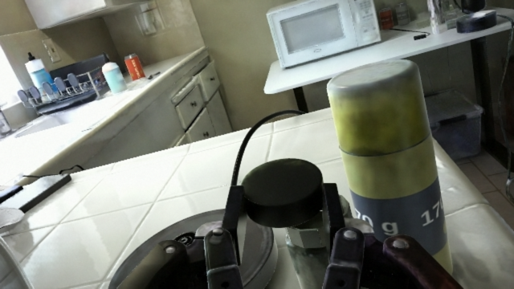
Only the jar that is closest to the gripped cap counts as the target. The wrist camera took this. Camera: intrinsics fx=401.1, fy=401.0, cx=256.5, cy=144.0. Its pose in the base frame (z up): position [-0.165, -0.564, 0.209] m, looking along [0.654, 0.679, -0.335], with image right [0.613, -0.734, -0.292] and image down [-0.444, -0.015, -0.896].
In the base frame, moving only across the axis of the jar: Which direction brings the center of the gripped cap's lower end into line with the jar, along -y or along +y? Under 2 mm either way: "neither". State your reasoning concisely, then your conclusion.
Move right ≈ 14.5 mm, along [0.68, -0.74, 0.00]
Move farther from the camera ≈ 4.0 mm, along [0.74, 0.68, 0.00]
y: 14.5 × -0.74 + 4.0 × 0.68 = -8.0 mm
Answer: -y

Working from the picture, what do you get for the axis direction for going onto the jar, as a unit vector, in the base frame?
[0.00, 0.00, -1.00]

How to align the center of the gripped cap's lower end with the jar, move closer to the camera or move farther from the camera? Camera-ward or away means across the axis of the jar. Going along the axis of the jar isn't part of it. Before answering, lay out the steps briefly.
Bottom at (285, 201), jar at (315, 210)
Gap along the axis ≈ 13.0 mm
Pushed straight on, it lands at (291, 221)
Its miss has a component of 3.8 px closer to the camera
Scale that way ≈ 0.94 px/mm
Offset = 3.8 / 0.94 = 4.0 mm
Answer: Farther

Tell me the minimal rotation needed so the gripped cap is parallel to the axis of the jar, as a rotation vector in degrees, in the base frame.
[-9, 4, 0]

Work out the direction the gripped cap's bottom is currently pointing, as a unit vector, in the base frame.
[0.06, 0.15, -0.99]

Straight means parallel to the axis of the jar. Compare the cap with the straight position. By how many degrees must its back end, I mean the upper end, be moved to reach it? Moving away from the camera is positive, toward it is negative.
+9°

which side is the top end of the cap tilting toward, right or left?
right

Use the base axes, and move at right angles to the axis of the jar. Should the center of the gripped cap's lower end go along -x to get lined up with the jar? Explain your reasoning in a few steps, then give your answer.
Move right ≈ 14.5 mm, along [0.68, -0.74, 0.00]
Move farther from the camera ≈ 4.0 mm, along [0.74, 0.68, 0.00]
x: 14.5 × 0.68 + 4.0 × 0.74 = 12.8 mm
Answer: No
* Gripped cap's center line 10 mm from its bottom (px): (281, 186)
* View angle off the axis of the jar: 59°
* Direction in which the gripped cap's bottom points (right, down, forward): [0.21, 0.85, 0.47]
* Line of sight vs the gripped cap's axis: 53°
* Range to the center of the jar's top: 23.1 cm
